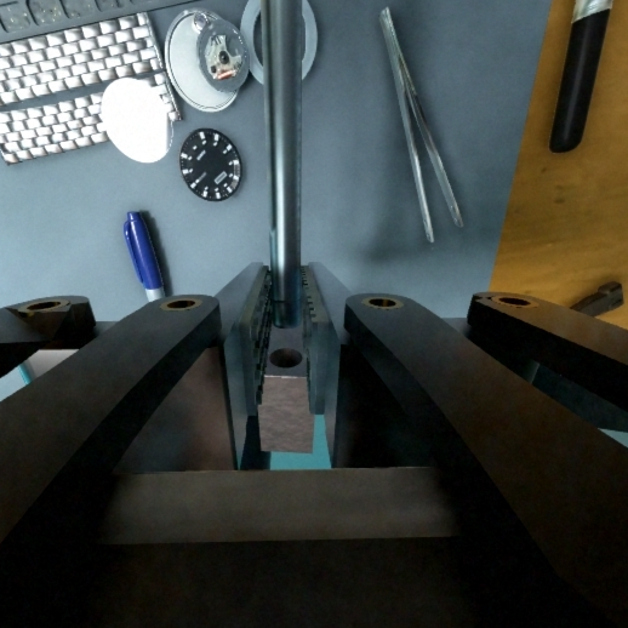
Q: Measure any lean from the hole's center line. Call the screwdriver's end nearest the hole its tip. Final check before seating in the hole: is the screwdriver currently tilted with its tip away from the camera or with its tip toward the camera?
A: It is tilted with its tip 9° toward the camera.
